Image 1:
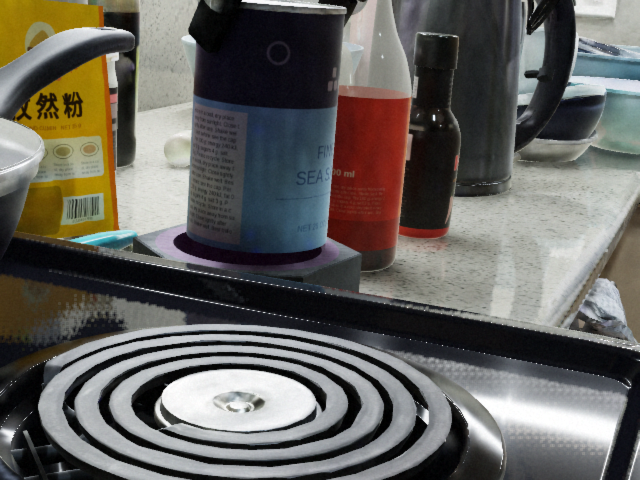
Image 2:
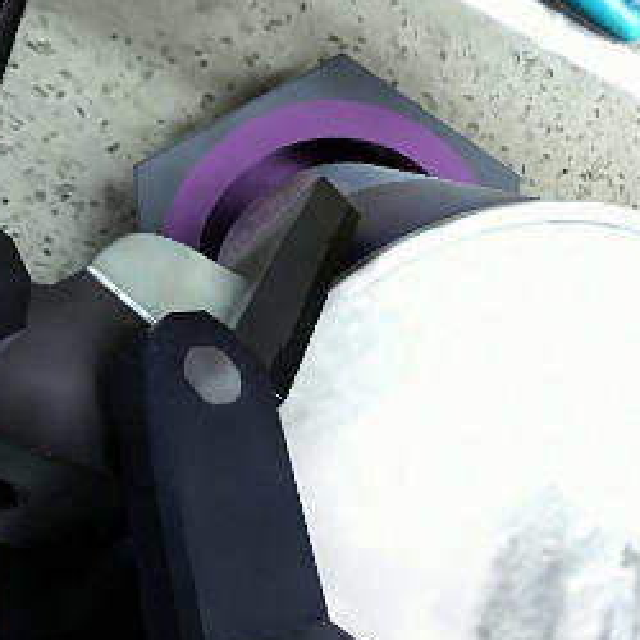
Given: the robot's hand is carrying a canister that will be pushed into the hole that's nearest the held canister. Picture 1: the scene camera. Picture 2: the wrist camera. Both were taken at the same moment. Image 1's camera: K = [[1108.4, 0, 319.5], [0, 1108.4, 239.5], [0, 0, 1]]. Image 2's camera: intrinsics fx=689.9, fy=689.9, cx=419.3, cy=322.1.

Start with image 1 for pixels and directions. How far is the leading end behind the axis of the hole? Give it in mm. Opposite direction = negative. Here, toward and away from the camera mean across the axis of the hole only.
2.2

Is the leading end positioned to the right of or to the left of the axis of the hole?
Right

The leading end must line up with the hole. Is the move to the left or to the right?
Left

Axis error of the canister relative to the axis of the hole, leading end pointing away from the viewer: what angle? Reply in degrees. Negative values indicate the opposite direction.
-1
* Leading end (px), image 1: [256, 235]
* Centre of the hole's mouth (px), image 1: [247, 244]
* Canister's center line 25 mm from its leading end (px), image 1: [259, 194]
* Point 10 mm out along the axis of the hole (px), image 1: [248, 228]
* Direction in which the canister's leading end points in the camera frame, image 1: [-0.07, 0.97, 0.24]
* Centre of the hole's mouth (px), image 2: [340, 281]
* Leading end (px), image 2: [350, 300]
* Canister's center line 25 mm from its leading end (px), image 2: [365, 319]
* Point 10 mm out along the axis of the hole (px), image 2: [344, 288]
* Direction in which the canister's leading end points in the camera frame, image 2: [-0.26, -0.25, 0.93]
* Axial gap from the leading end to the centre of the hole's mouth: 5.8 mm
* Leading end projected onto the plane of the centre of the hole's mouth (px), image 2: [347, 296]
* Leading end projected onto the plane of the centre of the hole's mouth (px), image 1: [256, 244]
